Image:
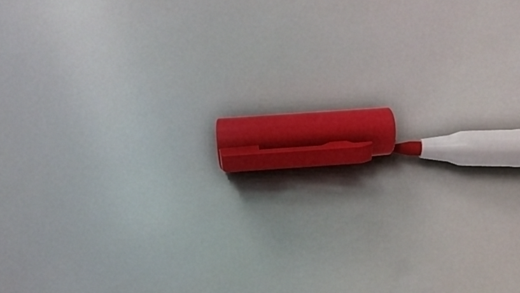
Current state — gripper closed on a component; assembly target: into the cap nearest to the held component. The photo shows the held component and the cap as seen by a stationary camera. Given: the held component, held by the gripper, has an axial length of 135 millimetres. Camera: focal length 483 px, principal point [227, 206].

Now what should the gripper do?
Tilt the component's tail end 4° up in the image and 6° away from the camera, pivoting on its leading end. Shift the component 4 mm up in the image and 2 mm toward the camera. Then guide it straight in.

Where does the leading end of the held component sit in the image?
[390, 148]

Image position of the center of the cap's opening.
[389, 130]

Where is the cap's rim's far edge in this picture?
[383, 131]

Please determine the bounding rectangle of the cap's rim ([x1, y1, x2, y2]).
[383, 110, 395, 151]

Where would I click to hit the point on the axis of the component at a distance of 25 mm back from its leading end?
[504, 148]

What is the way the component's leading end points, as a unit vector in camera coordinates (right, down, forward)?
[-0.99, -0.01, 0.15]

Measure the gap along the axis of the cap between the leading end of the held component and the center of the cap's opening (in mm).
1 mm

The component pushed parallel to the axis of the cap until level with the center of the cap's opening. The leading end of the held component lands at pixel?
[387, 148]
